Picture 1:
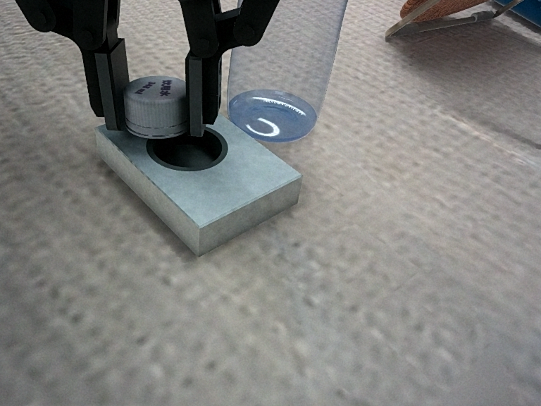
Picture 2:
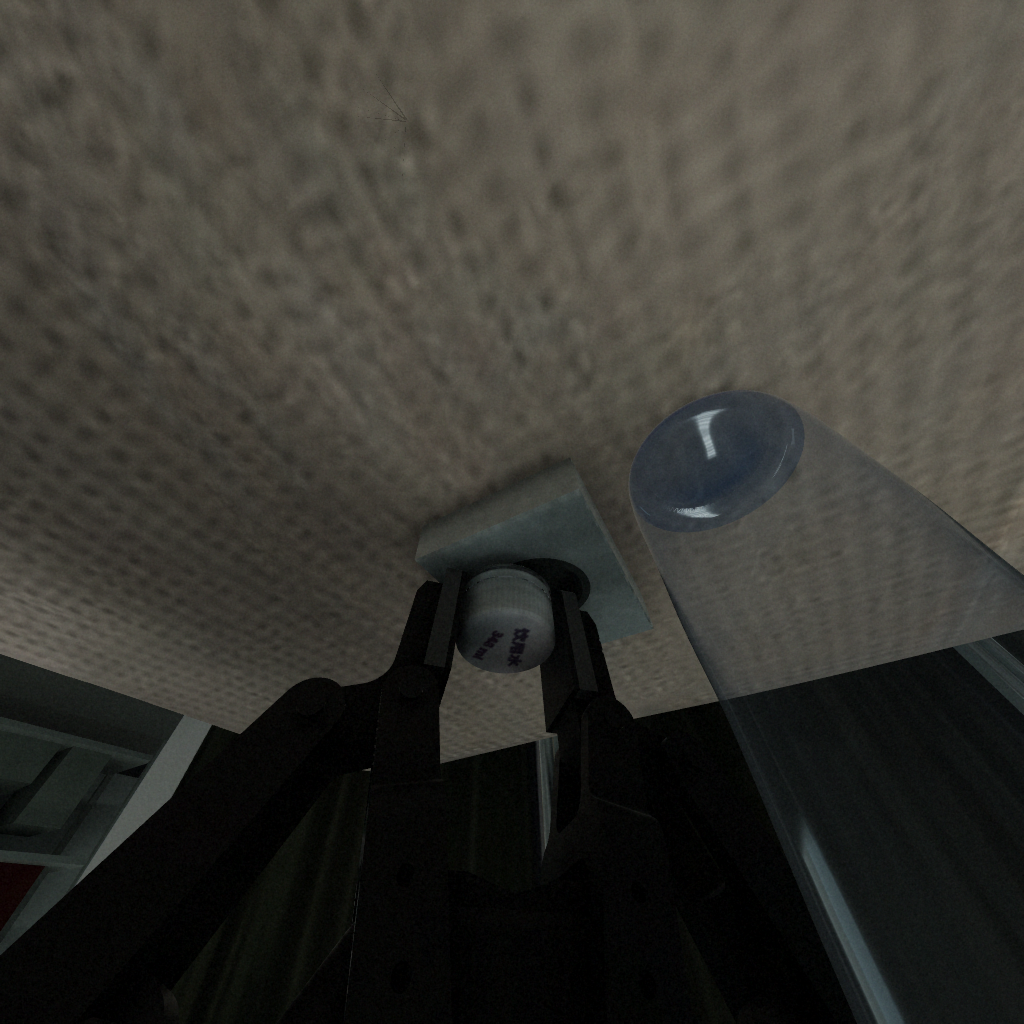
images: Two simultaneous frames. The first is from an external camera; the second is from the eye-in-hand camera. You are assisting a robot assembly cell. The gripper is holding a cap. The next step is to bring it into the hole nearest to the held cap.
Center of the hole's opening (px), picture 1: (187, 146)
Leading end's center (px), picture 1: (159, 123)
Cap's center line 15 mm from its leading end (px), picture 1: (157, 93)
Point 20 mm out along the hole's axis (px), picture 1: (187, 110)
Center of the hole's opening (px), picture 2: (538, 593)
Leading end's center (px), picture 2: (505, 598)
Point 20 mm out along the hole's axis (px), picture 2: (543, 642)
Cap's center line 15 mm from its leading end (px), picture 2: (504, 634)
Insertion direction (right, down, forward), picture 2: [-0.03, -0.64, 0.76]
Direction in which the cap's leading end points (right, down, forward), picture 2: [0.00, -0.54, 0.84]
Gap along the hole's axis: 8 mm
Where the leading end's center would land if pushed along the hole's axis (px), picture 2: (505, 580)
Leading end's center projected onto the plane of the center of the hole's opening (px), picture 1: (160, 137)
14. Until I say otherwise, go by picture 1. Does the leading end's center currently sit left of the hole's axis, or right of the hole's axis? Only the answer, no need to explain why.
Left
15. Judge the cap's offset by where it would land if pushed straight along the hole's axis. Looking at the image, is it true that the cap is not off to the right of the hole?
Yes
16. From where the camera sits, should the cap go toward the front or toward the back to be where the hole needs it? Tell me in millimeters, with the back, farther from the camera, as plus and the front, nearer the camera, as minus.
-7 mm
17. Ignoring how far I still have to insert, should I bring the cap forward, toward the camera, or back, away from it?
I should bring it forward.
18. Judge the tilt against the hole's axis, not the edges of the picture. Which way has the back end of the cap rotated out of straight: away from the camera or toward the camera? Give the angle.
Away from the camera, 7°
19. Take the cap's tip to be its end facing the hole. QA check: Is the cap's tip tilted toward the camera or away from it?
The tip is tilted 7° toward the camera.
